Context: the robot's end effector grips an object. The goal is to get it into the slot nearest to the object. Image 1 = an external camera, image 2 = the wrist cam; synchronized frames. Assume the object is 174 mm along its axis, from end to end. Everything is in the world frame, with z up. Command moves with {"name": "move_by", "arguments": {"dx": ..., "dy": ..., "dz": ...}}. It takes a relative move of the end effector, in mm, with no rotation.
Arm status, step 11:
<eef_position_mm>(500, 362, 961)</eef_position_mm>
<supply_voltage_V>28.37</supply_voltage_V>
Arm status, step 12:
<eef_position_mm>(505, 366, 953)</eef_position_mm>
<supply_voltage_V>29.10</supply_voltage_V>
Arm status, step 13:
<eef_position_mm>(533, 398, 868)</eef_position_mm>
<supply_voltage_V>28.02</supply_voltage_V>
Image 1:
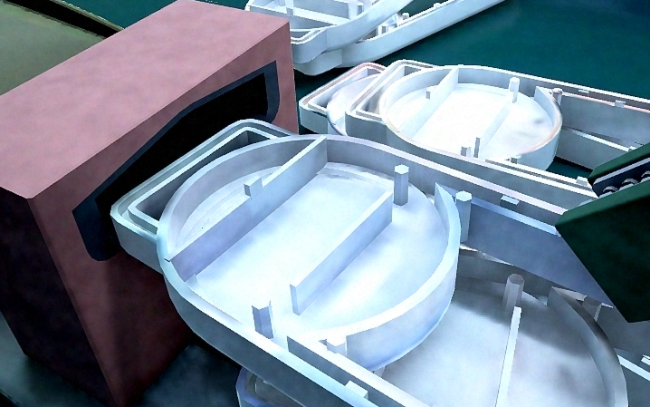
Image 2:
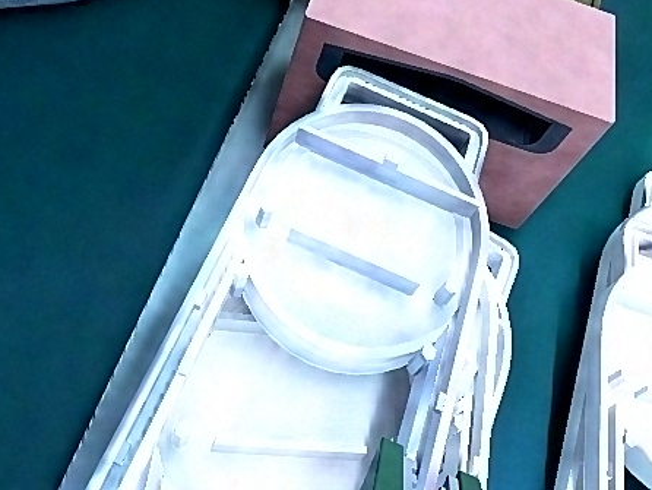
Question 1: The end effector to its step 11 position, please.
{"name": "move_by", "arguments": {"dx": -33, "dy": -36, "dz": 93}}

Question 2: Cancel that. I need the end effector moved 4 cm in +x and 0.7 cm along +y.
{"name": "move_by", "arguments": {"dx": 40, "dy": 7, "dz": 0}}
